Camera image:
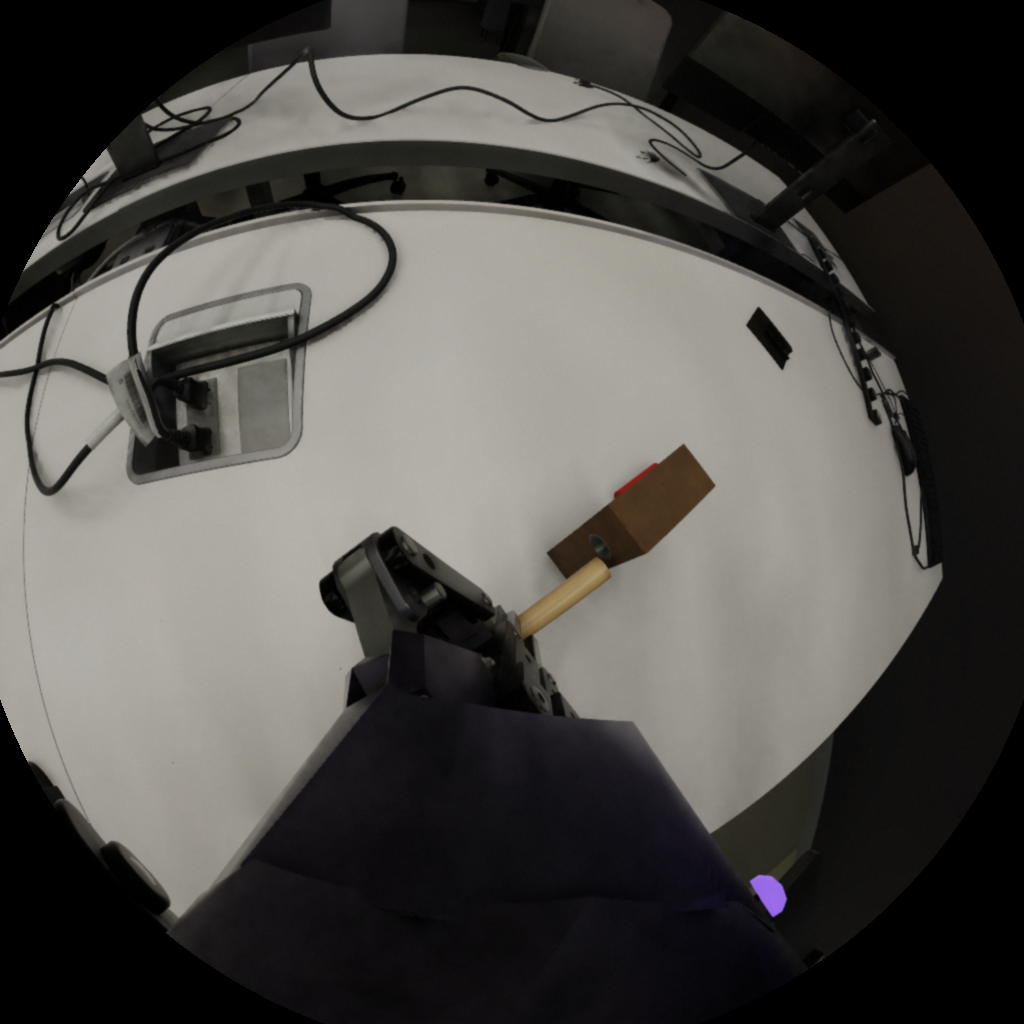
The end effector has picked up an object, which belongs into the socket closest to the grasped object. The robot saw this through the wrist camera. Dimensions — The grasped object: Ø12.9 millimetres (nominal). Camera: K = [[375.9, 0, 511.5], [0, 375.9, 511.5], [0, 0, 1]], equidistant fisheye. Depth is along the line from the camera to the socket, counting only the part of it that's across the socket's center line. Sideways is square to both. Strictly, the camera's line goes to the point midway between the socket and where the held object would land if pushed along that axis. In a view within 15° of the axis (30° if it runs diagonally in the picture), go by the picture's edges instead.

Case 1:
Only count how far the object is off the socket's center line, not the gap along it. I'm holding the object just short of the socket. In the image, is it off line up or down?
down
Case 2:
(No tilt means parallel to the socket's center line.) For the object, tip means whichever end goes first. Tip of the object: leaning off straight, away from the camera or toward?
Toward
